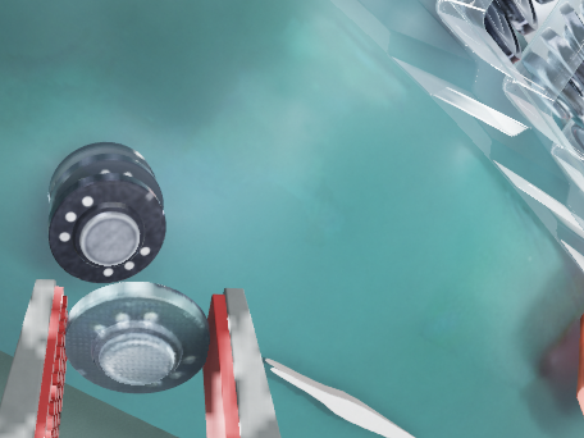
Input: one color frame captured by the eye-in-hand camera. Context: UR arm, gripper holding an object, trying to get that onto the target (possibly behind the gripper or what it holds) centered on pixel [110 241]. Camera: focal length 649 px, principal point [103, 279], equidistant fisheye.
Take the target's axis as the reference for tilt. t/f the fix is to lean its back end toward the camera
true
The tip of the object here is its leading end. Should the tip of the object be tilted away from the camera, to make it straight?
Yes
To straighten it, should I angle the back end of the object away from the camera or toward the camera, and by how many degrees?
Toward the camera, 6 degrees
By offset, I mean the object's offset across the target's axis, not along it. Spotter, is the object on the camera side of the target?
No
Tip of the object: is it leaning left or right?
Right.
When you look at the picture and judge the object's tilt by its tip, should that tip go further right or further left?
The tip should go further left.
